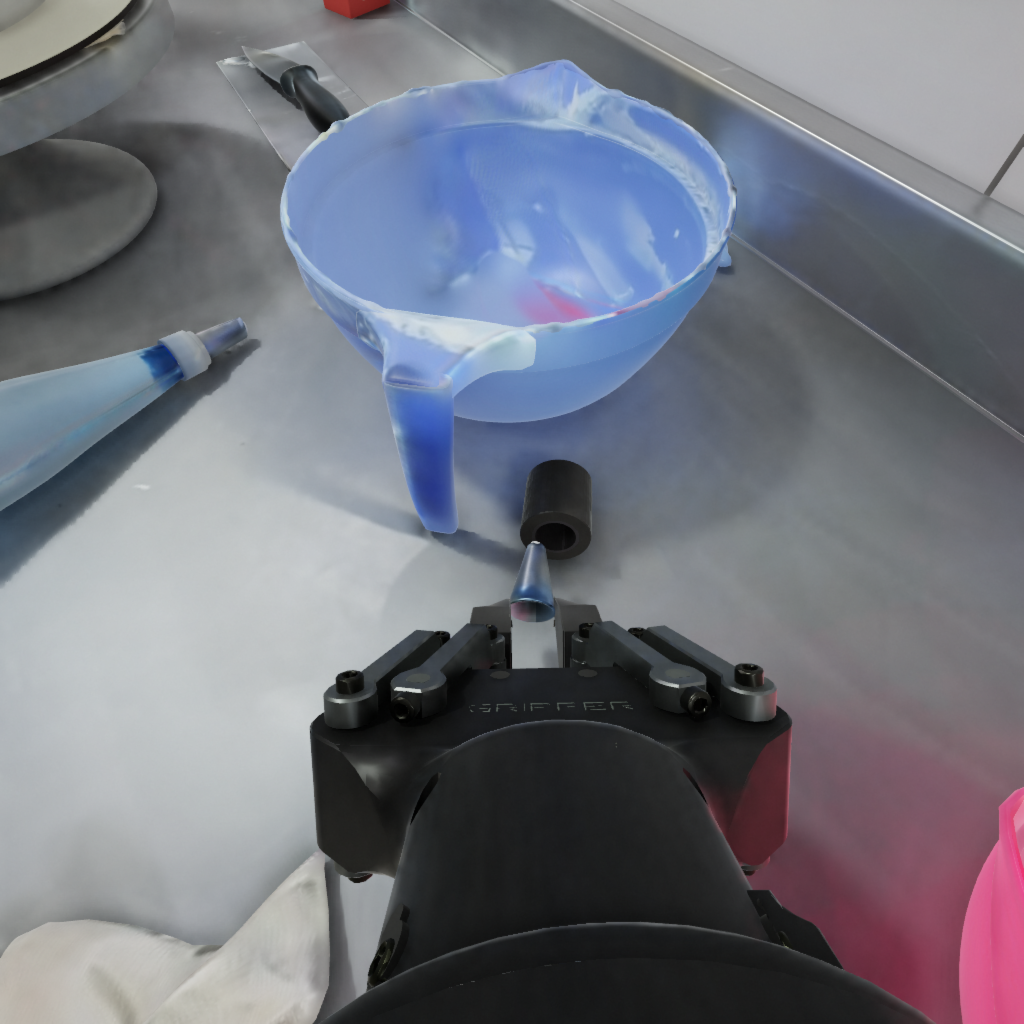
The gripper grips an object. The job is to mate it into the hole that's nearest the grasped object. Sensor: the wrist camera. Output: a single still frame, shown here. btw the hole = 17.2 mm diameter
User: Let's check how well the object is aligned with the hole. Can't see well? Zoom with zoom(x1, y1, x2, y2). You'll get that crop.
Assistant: zoom(460, 440, 650, 630)
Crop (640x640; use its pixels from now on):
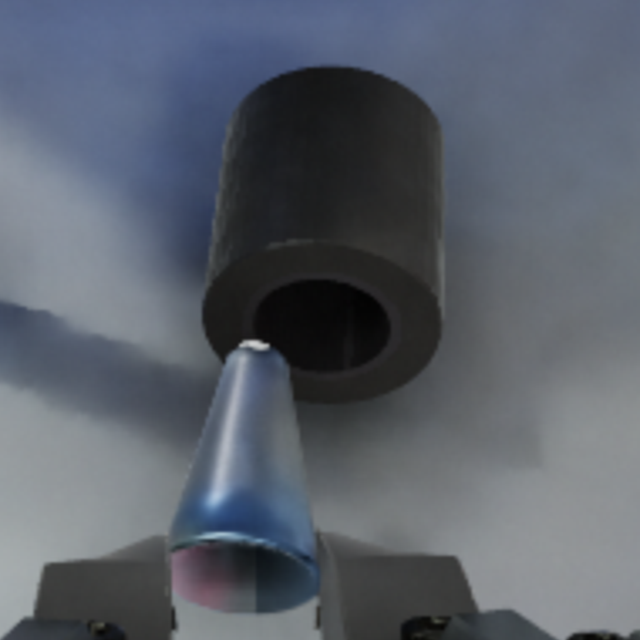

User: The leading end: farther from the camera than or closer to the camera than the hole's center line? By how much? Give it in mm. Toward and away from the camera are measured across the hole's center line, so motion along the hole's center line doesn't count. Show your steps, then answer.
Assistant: Leading end at (258, 347), hole at (321, 327)
Gap along the axis ≈ 10.5 mm
Pushed straight in, it lands at (264, 283)
Its miss has a component of 38.0 px closer to the camera
Scale that way ≈ 5.49 px/mm
Offset = 38.0 / 5.49 = 6.9 mm
Answer: 6.9 mm closer

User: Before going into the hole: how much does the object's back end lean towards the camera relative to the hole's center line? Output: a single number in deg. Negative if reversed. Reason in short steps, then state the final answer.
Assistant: If it were straight, the object would be seen about 48° from end-on
It's seen about 56° from end-on
Its back end leans 56 - 48 = 8° farther from the camera, so its leading end points closer to the camera
Answer: -8

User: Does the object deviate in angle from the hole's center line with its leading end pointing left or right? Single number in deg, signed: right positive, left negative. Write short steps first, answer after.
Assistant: Leading end at (258, 347)
30 mm back along its center line: (239, 572)
If it were straight, that would be at (237, 552)
The difference has a component of 3.4 px right
At about 9.12 px/mm, that's 3.4 / 9.12 = 0.4 mm
Its back end leans asin(0.4 / 30) = 1° that way, so its leading end points left
Answer: -1

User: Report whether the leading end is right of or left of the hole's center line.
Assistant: left
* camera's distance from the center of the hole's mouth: 25.2 cm
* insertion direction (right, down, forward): [0.11, -0.71, 0.70]
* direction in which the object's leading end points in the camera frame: [0.09, -0.80, 0.59]
